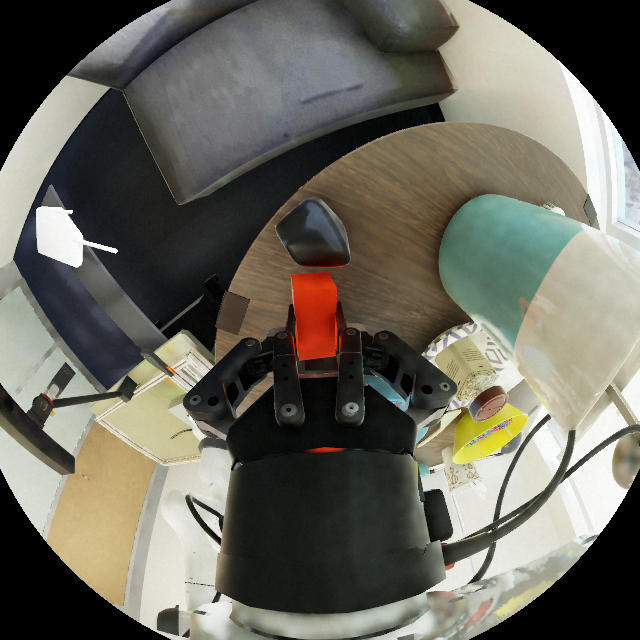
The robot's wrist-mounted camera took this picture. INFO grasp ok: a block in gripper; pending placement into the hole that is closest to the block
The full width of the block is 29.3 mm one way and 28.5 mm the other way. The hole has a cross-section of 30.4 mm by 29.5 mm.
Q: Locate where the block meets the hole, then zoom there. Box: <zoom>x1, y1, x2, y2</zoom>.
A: <zoom>260, 250, 410, 400</zoom>
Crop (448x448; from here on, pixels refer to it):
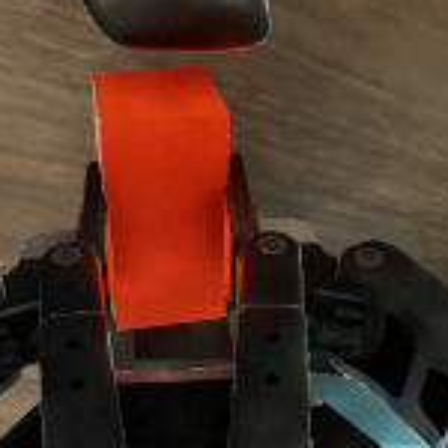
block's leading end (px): (163, 290)
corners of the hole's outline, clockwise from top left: (133, 287), (231, 287), (242, 359), (132, 360)
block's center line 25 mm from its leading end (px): (160, 214)
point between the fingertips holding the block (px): (165, 189)
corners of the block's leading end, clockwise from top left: (107, 264), (204, 253), (225, 318), (117, 332)
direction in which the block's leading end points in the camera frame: [0.02, 0.84, 0.55]
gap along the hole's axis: 11 mm
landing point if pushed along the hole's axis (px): (162, 319)
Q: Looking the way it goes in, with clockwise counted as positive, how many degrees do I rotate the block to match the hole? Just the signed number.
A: +7
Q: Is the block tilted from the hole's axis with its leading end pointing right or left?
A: right
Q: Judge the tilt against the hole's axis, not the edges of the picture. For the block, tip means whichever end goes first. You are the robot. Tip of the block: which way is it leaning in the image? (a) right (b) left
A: a
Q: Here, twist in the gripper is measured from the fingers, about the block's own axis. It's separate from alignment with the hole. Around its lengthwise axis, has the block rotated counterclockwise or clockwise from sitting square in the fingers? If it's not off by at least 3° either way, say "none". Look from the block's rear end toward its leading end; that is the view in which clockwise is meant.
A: counterclockwise
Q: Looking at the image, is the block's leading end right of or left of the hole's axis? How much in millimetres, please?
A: 6 mm left
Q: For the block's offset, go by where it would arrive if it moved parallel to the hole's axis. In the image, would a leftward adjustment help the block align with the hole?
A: No
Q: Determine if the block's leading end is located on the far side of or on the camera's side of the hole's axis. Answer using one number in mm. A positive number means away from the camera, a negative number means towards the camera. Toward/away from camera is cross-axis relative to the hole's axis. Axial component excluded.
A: 1
